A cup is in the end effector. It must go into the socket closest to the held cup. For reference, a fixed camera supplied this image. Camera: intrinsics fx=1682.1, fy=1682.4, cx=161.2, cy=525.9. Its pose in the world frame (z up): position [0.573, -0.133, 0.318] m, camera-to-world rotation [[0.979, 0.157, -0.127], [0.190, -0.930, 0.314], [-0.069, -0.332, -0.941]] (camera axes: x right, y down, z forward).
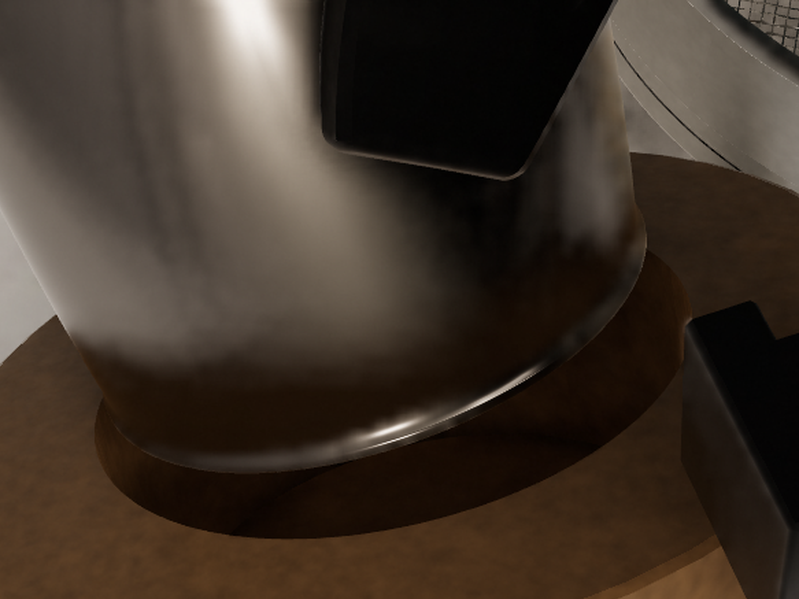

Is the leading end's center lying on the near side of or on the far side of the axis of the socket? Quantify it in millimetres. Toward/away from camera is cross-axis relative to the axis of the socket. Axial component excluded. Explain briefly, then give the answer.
Leading end at (365, 308), socket at (380, 358)
Gap along the axis ≈ 5.4 mm
Pushed straight in, it lands at (373, 345)
Its miss has a component of 14.2 px to the far side
Scale that way ≈ 3.79 px/mm
Offset = 14.2 / 3.79 = 3.7 mm
Answer: far side, 3.7 mm
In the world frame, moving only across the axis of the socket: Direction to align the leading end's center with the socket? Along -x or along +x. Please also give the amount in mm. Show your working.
Move right ≈ 0.4 mm, along [0.92, 0.35, 0.15]
Move to the far side ≈ -3.8 mm, along [-0.20, 0.78, -0.60]
x: 0.4 × 0.92 + -3.8 × -0.2 = 1.1 mm
Answer: +x, 1.1 mm
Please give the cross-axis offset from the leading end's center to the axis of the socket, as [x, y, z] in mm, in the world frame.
[1.1, -2.8, 2.3]
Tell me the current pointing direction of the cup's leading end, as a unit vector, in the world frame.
[0.40, -0.49, -0.77]
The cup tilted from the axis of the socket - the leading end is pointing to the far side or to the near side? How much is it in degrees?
0°
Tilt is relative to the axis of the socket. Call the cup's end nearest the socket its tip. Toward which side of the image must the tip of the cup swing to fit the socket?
Left
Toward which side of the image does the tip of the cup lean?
Right
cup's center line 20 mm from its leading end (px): (316, 167)
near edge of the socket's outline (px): (420, 523)
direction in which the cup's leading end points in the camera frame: [0.35, 0.78, 0.52]
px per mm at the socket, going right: 8.0
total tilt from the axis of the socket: 5°
